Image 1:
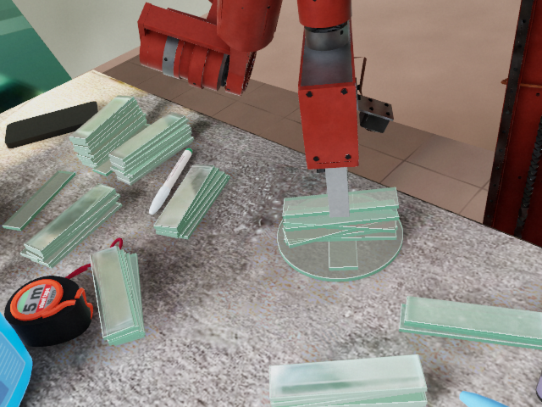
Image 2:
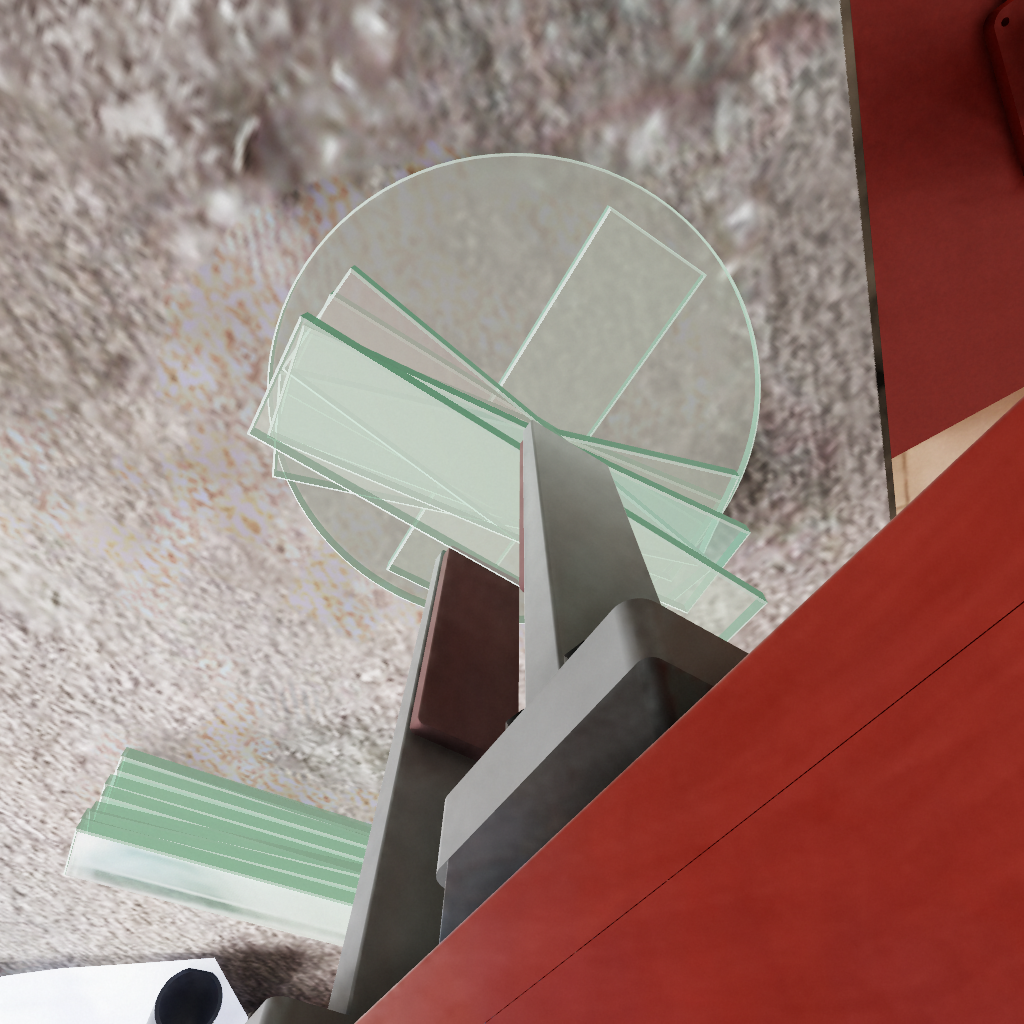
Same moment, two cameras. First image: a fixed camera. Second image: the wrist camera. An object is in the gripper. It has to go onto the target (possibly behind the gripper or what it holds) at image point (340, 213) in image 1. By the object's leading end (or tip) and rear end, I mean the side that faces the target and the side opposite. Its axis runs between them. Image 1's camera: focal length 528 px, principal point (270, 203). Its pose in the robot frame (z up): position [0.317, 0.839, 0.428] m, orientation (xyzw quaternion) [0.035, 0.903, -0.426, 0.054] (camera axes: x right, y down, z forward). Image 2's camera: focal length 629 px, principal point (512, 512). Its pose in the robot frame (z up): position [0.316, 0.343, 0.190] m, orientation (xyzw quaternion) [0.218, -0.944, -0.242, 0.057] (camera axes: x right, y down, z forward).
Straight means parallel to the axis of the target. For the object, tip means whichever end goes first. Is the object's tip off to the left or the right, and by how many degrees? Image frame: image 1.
The right, 4.1°
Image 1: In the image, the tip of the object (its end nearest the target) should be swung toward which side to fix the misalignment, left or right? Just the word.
left
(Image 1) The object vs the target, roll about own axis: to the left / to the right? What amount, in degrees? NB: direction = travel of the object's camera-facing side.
6.0° left
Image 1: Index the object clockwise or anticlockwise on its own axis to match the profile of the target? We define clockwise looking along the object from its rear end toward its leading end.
Anticlockwise
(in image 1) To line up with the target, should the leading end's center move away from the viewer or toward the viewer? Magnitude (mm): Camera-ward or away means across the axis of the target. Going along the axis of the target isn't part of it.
0 mm
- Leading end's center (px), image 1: (339, 204)
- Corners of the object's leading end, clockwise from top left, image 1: (284, 201), (396, 190), (398, 208), (283, 218)
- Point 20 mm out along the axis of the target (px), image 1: (339, 199)
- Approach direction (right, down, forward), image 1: [0.13, 0.76, 0.63]
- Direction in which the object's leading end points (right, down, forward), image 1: [0.20, 0.76, 0.62]
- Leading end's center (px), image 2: (518, 513)
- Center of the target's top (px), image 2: (518, 487)
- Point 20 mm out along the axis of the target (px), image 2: (519, 527)
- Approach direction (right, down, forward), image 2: [0.00, -0.48, 0.88]
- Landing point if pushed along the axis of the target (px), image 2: (518, 488)
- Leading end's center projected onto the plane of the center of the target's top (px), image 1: (340, 213)
